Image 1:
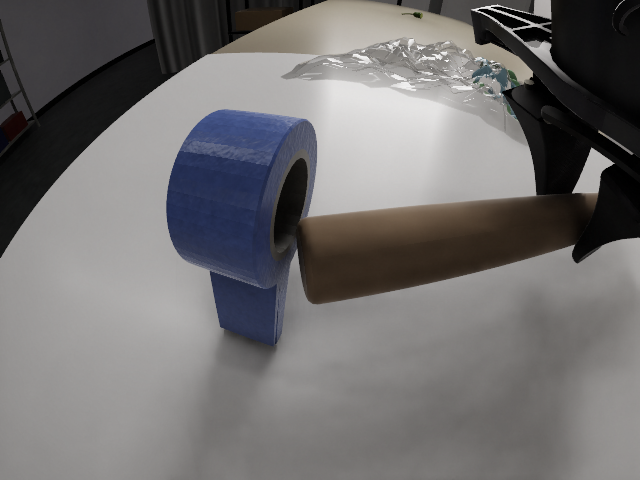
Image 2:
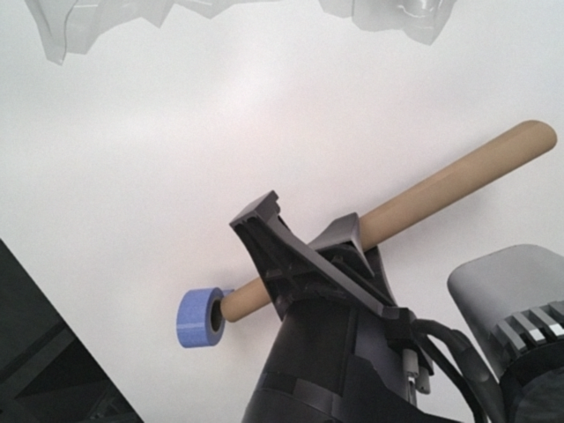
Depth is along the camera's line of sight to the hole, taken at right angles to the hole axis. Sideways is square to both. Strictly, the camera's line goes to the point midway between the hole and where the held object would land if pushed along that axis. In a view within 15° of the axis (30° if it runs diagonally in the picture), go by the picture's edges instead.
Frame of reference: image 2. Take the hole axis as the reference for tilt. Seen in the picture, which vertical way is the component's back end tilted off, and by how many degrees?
Up, 19°

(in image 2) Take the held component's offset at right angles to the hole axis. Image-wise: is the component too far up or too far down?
Too far up

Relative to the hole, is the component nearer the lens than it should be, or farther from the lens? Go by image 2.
Farther

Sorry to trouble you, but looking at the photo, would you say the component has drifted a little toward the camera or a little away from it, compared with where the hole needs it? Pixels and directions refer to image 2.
away

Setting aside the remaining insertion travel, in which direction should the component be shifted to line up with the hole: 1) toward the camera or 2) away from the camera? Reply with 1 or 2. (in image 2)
1

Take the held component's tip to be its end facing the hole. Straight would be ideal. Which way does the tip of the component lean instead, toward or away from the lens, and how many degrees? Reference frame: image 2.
Away from the lens, 20°
